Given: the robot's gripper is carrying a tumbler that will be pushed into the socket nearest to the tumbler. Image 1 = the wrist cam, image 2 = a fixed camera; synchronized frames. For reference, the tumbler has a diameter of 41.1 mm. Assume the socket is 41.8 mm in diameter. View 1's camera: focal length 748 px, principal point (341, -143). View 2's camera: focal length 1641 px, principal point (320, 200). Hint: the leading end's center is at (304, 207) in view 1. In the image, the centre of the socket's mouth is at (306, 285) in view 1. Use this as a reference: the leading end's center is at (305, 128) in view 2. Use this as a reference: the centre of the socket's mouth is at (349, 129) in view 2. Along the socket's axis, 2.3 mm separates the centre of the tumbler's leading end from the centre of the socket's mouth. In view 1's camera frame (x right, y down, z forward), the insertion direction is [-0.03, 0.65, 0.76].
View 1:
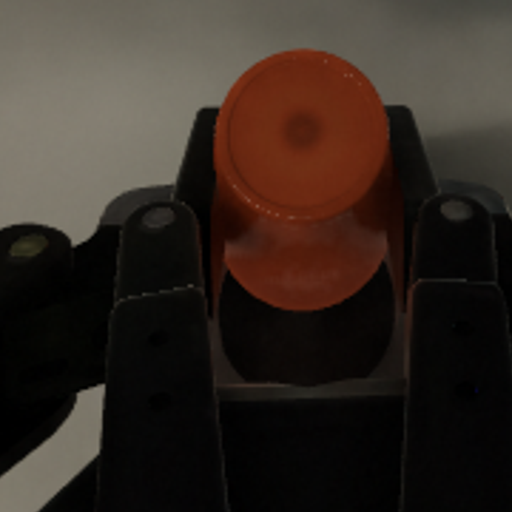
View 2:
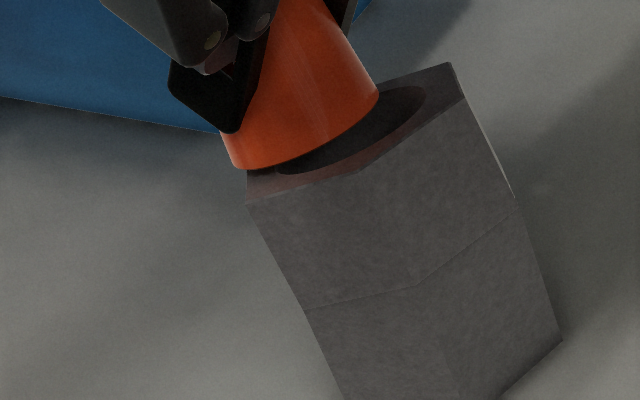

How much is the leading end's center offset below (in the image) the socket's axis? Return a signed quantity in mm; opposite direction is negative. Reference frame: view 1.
-15

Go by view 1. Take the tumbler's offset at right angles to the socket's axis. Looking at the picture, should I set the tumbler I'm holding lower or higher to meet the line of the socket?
lower

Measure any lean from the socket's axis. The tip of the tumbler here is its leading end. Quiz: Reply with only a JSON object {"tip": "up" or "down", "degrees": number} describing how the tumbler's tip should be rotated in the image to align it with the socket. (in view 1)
{"tip": "down", "degrees": 2}
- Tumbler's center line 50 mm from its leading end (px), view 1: (302, 133)
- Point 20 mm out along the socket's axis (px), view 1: (305, 263)
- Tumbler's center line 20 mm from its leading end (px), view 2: (271, 59)
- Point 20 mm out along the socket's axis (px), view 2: (313, 58)
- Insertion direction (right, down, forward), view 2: [0.45, 0.84, 0.30]
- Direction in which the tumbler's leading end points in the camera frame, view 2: [0.43, 0.84, 0.32]
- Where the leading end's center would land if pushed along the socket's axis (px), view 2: (309, 135)
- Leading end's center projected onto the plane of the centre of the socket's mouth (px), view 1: (304, 210)

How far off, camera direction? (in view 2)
12 mm too far from the camera.

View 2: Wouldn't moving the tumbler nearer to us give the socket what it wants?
Yes

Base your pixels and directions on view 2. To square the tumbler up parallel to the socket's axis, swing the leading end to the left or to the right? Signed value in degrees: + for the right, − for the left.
+1

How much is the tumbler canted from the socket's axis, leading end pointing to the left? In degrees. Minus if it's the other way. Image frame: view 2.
+1
